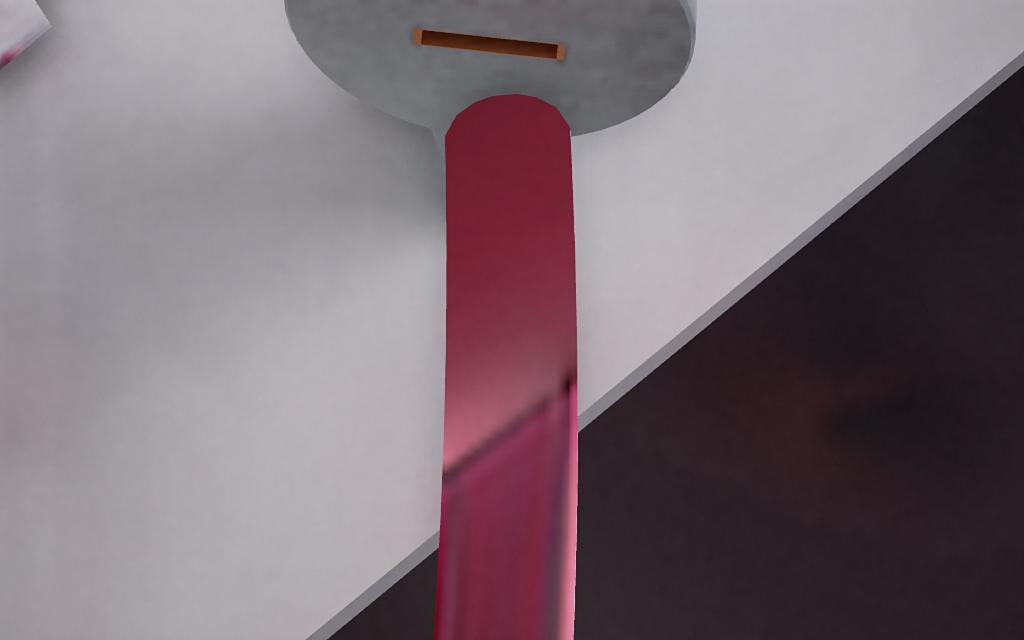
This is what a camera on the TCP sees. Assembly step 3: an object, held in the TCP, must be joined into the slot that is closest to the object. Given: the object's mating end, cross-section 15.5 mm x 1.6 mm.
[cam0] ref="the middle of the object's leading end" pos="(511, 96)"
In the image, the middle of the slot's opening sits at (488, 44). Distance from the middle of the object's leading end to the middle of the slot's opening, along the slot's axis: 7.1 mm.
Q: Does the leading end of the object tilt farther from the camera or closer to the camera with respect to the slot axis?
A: closer
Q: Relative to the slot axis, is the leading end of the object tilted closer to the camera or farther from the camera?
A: closer
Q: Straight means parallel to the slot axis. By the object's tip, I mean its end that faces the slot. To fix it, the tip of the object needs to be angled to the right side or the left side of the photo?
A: It needs to be angled to the right side.
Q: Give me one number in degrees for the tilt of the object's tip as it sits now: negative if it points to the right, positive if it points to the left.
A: +4°
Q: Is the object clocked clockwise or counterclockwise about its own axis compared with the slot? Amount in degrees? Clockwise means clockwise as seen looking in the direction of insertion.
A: counterclockwise, 7 degrees
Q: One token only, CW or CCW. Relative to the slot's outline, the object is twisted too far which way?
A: CCW
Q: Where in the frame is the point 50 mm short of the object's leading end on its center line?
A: (497, 516)
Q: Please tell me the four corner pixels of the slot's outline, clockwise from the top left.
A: (419, 29), (558, 44), (556, 58), (420, 44)
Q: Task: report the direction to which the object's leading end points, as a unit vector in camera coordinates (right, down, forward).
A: [0.03, -0.98, 0.21]
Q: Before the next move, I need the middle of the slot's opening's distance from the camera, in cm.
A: 12.7 cm
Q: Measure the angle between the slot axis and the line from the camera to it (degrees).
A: 57 degrees
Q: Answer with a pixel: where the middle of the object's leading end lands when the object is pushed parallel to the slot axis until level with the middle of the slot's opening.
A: (517, 46)
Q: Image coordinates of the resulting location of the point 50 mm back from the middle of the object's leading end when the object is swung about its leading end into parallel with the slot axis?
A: (467, 512)
